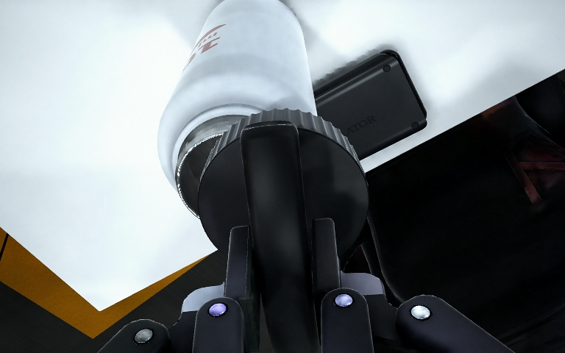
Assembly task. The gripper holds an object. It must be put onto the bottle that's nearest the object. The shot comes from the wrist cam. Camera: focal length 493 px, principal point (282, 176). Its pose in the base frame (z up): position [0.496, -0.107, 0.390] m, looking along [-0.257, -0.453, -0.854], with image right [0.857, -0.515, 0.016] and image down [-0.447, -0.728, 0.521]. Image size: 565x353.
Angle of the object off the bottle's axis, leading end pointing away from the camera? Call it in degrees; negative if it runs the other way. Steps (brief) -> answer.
If it were straight, the object would be seen about 32° from end-on
It's seen about 28° from end-on
Its tail end leans 32 - 28 = 4° nearer to the camera, so its leading end points further from the camera
So: 4
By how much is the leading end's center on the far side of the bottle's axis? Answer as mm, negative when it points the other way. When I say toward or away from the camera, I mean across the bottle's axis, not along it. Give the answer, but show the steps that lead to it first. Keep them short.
Leading end at (282, 181), bottle at (235, 184)
Gap along the axis ≈ 20.5 mm
Pushed straight on, it lands at (282, 158)
Its miss has a component of 28.5 px nearer to the camera
Scale that way ≈ 1.79 px/mm
Offset = 28.5 / 1.79 = 15.9 mm
So: -15.9
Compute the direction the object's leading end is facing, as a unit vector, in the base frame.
[-0.04, -0.07, -1.00]
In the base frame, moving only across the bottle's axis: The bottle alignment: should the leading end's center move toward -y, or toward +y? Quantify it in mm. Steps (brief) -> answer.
Move to the right ≈ -21.9 mm, along [0.82, -0.57, 0.00]
Move further from the camera ≈ 16.0 mm, along [-0.57, -0.82, 0.00]
y: -21.9 × -0.57 + 16.0 × -0.82 = -0.6 mm
So: -y, 0.6 mm
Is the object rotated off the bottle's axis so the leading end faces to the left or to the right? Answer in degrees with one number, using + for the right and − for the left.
0
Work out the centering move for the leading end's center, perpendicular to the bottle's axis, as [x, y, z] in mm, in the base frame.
[-27.1, -0.6, 0.0]
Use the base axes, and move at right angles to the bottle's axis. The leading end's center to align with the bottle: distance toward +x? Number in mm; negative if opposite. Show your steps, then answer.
Move to the right ≈ -21.9 mm, along [0.82, -0.57, 0.00]
Move further from the camera ≈ 16.0 mm, along [-0.57, -0.82, 0.00]
x: -21.9 × 0.82 + 16.0 × -0.57 = -27.1 mm
So: -27.1
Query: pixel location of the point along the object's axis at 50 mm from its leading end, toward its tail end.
(284, 248)
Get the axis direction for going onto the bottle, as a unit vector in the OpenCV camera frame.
[-0.02, -0.52, 0.85]
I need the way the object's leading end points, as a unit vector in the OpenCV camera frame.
[-0.01, -0.46, 0.89]
